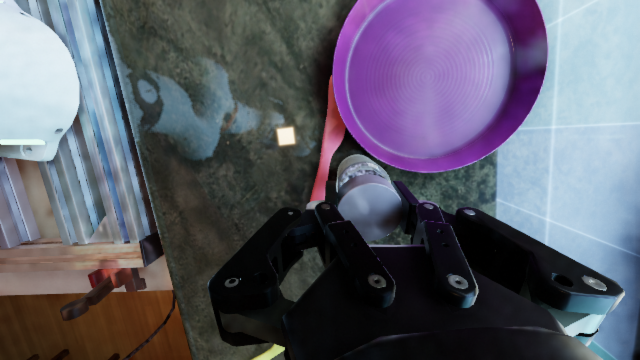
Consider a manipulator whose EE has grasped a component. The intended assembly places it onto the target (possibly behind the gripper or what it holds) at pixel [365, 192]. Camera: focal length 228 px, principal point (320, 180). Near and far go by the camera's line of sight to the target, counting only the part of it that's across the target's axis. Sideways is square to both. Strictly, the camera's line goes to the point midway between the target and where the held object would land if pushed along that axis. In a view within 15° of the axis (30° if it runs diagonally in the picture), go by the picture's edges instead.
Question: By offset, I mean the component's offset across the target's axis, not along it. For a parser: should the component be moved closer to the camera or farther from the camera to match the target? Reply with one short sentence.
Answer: It should be moved closer to the camera.
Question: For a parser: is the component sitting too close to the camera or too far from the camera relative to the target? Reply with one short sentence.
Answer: It is too far from the camera.
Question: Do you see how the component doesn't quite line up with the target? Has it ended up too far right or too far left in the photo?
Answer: It's ended up too far left.
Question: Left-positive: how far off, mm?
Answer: 2.3 mm
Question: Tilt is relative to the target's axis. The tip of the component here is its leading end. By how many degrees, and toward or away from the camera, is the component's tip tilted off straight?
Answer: 14 degrees, toward the camera.
